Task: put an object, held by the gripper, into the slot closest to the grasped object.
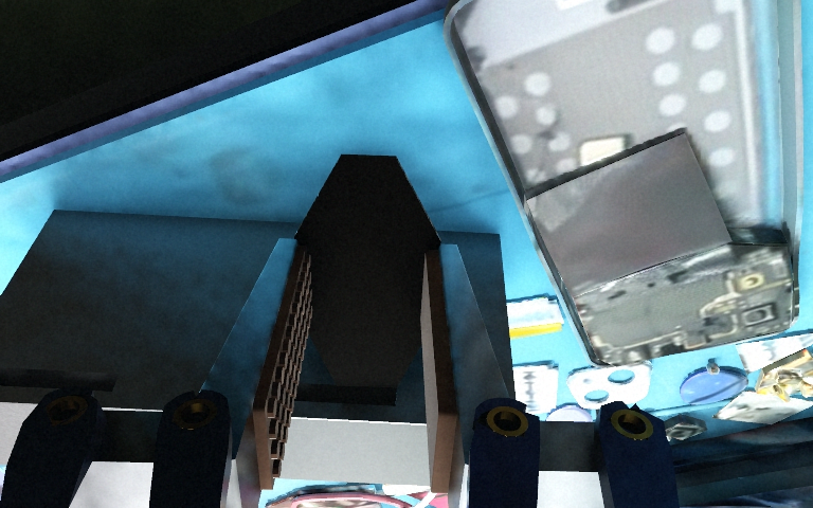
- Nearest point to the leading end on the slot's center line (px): (329, 385)
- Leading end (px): (366, 384)
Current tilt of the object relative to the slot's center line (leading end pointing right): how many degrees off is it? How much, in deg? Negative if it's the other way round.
-1.5
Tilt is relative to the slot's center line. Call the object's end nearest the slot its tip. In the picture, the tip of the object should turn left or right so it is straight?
right
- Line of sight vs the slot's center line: 30.6 degrees
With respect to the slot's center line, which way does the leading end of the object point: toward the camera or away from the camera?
Toward
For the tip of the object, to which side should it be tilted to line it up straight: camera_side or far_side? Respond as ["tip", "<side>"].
["tip", "far_side"]
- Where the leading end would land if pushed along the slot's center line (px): (366, 392)
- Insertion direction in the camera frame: [-0.04, 0.68, 0.73]
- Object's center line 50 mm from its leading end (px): (368, 214)
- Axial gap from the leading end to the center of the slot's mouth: 4.2 mm
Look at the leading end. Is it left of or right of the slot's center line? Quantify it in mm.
Right, 9.8 mm
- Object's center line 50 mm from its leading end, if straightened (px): (366, 257)
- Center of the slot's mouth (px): (330, 393)
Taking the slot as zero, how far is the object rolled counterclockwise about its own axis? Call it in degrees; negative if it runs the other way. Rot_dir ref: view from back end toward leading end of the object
1.1
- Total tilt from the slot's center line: 18.3 degrees
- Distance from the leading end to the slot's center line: 9.8 mm
